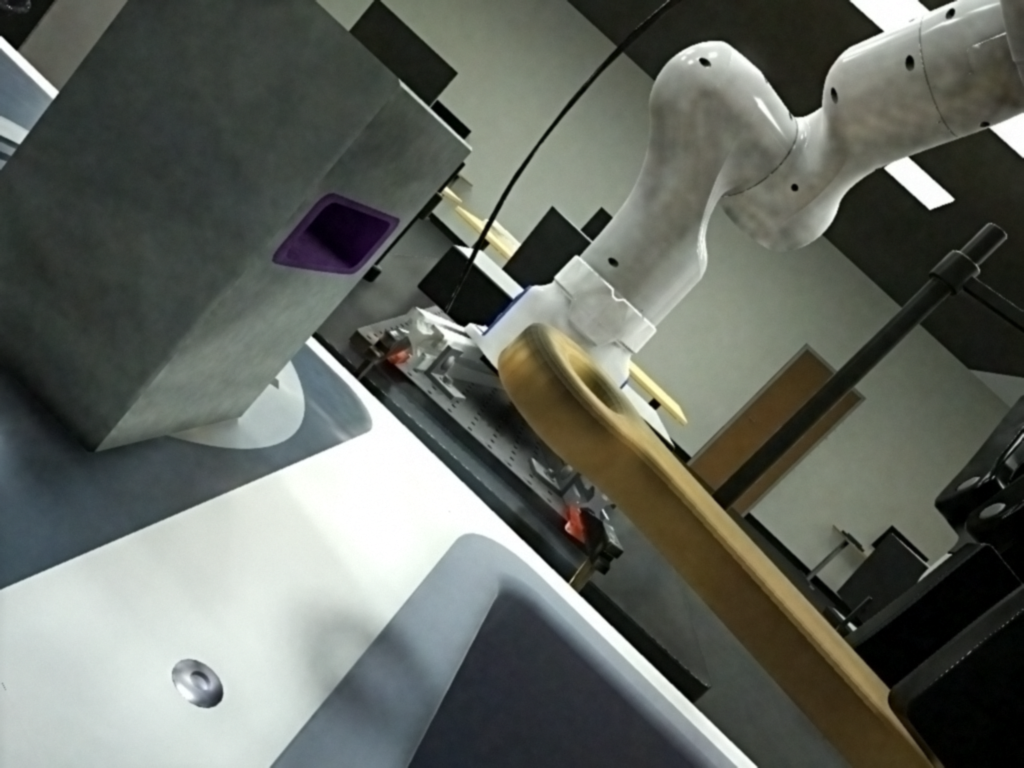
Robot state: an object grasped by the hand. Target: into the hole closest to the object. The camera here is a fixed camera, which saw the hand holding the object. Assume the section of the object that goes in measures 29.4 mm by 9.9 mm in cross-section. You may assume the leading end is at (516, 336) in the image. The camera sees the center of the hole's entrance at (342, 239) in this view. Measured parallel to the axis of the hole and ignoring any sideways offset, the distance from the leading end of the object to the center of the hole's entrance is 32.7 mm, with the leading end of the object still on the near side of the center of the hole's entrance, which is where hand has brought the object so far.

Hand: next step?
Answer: Tilt the object's back end 5 deg toward the top of the picture, pivoting on its leading end. Twist it 6 deg clockwise, as seen from its back end. Move the object 8.3 mm toward the bottom of the picture and 0.7 mm nearer to the camera. Then slide it straight in.

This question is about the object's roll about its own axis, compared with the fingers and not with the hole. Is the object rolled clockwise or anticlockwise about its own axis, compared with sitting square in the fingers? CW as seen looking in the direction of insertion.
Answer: Anticlockwise
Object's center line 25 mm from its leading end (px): (615, 450)
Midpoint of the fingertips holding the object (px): (892, 735)
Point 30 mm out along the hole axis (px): (469, 361)
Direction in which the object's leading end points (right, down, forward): [-0.66, -0.75, 0.06]
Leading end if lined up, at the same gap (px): (481, 372)
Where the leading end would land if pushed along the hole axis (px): (377, 204)
